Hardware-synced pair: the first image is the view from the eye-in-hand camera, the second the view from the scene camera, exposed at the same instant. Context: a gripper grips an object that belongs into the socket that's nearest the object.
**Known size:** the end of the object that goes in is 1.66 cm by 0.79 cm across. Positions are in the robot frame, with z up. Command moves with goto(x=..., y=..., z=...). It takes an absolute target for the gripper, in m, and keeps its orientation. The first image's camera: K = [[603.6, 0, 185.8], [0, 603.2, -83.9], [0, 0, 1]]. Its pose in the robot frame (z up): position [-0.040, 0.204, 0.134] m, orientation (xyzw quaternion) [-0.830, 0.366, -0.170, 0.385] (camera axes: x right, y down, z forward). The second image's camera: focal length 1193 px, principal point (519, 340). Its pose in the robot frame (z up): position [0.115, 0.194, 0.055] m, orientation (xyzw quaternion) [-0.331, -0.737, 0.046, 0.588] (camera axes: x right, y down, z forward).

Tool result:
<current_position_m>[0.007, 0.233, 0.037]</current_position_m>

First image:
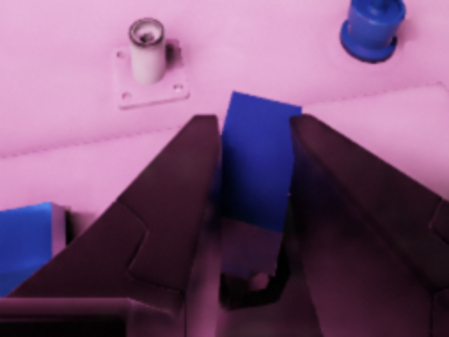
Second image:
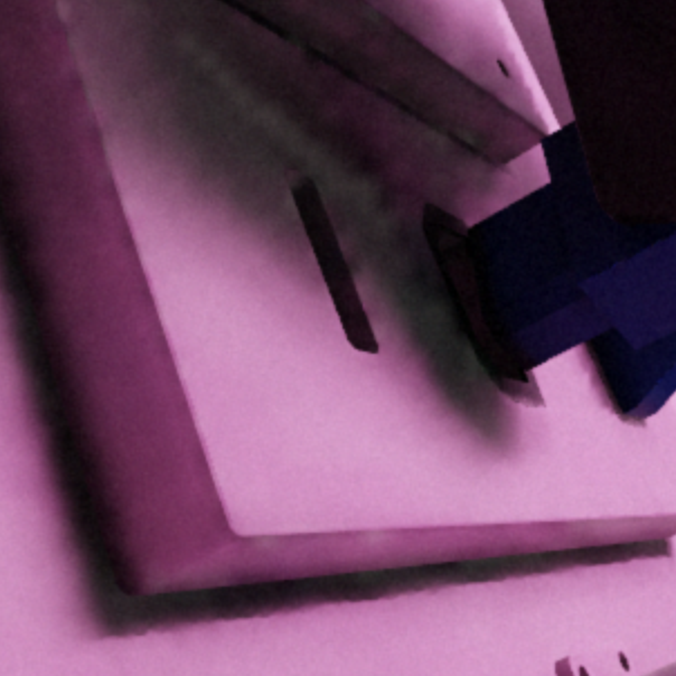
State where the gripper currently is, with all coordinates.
[0.007, 0.233, 0.037]

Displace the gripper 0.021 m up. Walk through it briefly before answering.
Now at [0.007, 0.233, 0.037]
Move by [0.000, 0.000, 0.021]
x: 0.007 + 0.000 = 0.007
y: 0.233 + 0.000 = 0.233
z: 0.037 + 0.021 = 0.058
So: goto(x=0.007, y=0.233, z=0.058)
